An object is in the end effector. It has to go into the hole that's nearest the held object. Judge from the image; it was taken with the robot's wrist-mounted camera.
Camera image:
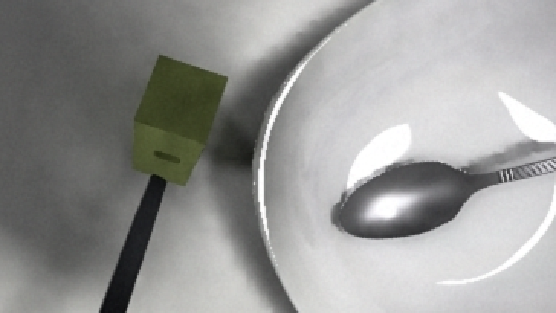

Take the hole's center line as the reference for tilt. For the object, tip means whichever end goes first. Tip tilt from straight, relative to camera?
5° away from the camera.

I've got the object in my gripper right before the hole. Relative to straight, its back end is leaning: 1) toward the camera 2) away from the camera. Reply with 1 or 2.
1

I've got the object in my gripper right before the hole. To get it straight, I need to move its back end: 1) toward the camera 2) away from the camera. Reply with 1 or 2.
2
